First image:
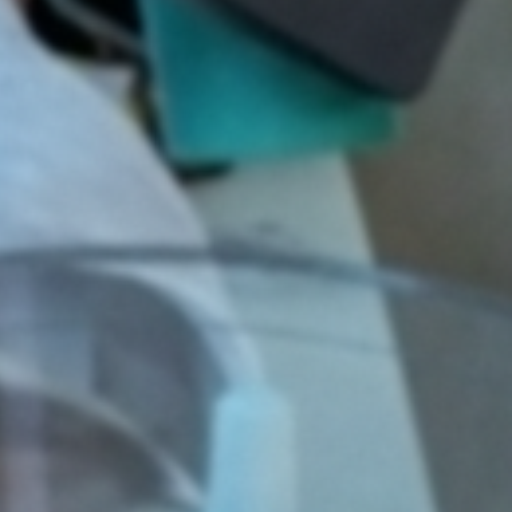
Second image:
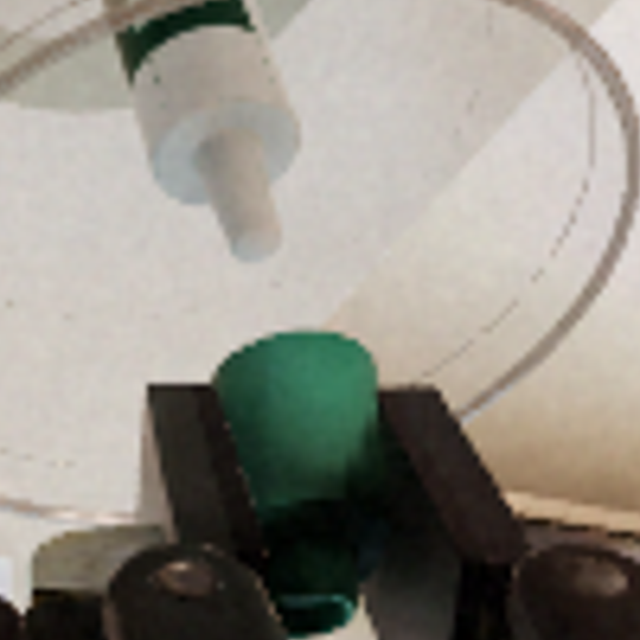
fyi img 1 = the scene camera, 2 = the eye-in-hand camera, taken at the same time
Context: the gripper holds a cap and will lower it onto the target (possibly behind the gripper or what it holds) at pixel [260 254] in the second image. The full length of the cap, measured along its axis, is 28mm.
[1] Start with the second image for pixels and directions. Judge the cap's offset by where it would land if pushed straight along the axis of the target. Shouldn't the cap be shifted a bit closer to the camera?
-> No
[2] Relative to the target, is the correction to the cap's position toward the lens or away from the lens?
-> Away from the lens
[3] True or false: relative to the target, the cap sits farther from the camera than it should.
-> False
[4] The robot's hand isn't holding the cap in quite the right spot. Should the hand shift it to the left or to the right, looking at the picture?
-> It should shift it to the right.
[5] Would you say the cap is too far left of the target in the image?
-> Yes
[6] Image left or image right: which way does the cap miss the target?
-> Image left
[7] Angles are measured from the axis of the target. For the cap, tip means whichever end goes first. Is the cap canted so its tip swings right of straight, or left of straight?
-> Right
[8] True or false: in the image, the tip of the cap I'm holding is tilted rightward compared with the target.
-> True
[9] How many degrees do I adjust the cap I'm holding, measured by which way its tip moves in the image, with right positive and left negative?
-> -12.9°
